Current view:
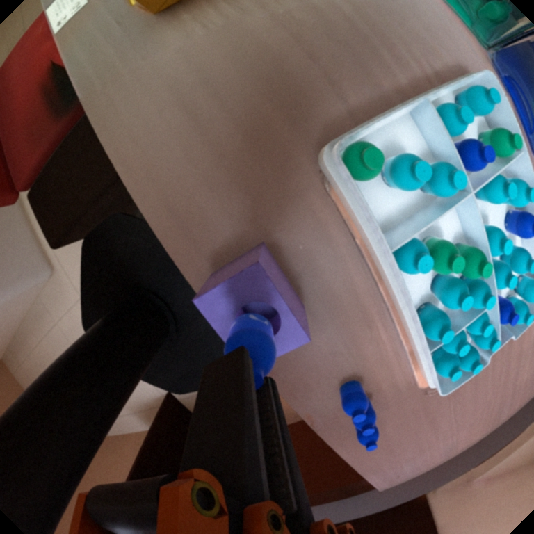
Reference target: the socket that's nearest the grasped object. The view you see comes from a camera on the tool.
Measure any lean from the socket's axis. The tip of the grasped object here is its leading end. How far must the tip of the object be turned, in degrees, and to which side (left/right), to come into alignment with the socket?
4 degrees, right
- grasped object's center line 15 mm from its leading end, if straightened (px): (248, 346)
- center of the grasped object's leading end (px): (251, 330)
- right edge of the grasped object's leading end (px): (272, 333)
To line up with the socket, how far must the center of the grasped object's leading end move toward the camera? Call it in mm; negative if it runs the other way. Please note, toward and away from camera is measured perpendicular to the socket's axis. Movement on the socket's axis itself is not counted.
0.5
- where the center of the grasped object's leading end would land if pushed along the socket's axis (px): (253, 322)
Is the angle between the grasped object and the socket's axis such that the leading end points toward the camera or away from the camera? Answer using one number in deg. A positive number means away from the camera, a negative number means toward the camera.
1
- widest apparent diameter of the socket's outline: 46 px
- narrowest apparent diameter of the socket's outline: 39 px
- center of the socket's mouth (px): (258, 322)
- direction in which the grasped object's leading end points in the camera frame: [-0.02, -0.30, 0.95]
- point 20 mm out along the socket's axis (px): (255, 341)
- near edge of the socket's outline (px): (261, 302)
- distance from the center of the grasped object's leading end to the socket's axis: 2.9 mm
